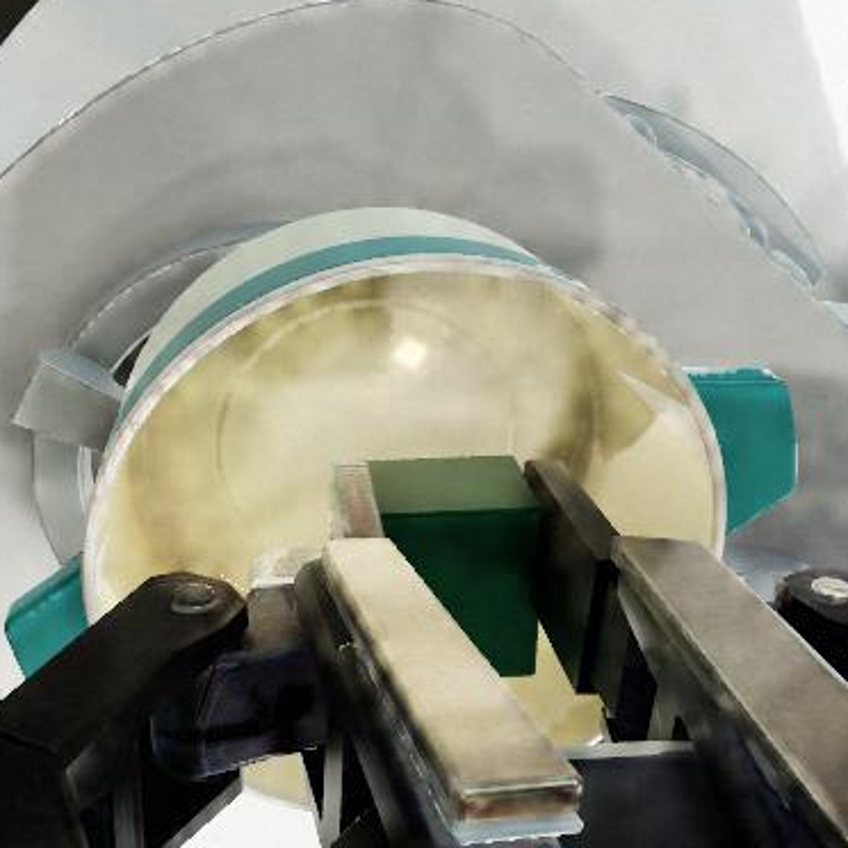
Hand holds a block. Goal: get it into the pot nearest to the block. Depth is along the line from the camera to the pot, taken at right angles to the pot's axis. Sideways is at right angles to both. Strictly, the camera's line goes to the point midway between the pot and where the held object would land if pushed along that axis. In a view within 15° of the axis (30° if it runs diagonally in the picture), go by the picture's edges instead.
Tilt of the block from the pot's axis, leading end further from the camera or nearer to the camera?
further
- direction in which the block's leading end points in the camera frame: [-0.05, -0.36, 0.93]
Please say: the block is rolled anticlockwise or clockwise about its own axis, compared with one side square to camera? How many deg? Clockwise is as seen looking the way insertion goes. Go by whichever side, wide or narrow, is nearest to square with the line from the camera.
17 degrees clockwise
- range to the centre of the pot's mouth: 19.3 cm
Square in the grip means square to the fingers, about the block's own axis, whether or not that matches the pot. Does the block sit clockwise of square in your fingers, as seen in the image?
No
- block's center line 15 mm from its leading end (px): (445, 577)
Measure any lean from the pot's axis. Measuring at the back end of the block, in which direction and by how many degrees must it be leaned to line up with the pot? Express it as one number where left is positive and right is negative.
-2°
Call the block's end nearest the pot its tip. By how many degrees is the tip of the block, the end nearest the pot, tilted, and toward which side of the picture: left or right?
2° to the right
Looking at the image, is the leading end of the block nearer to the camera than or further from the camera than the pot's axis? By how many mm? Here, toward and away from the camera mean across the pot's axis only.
8.9 mm nearer
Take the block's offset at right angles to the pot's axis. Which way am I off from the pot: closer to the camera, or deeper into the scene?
Closer to the camera.
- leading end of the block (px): (431, 536)
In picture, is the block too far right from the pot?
Yes
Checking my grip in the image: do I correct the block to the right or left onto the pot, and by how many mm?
Left, 5.7 mm
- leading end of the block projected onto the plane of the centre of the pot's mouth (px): (428, 528)
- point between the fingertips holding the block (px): (441, 512)
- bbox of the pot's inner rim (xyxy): [95, 272, 715, 809]
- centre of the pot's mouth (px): (414, 575)
